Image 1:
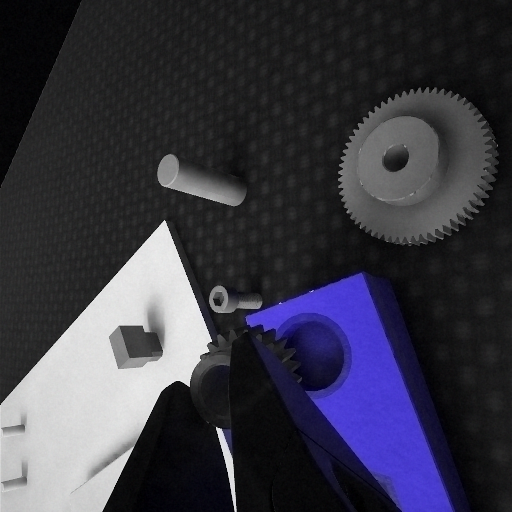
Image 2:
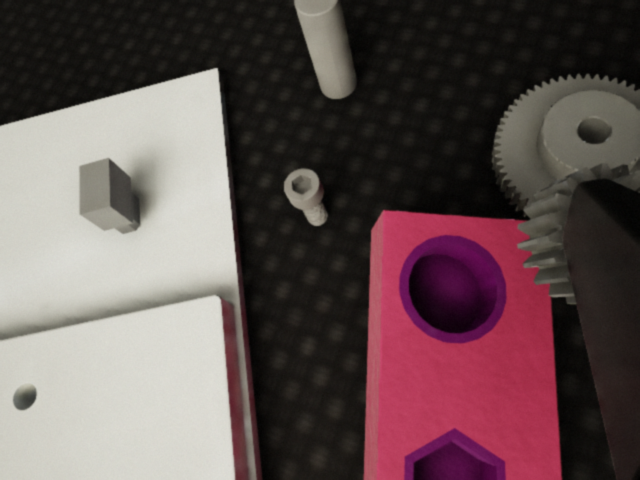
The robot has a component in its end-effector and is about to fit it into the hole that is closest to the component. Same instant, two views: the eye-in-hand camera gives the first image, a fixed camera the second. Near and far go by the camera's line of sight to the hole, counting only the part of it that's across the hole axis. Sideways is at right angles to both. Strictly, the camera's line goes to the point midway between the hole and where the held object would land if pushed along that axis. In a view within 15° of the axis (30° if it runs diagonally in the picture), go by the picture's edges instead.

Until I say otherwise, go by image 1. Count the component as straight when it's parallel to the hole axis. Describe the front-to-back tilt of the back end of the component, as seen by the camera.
Leaning toward the camera
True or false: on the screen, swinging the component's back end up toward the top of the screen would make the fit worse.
False
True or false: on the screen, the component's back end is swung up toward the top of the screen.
False
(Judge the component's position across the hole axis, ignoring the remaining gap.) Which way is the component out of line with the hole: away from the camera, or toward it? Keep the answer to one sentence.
It is out of line toward the camera.
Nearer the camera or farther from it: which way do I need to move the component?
Farther from it.
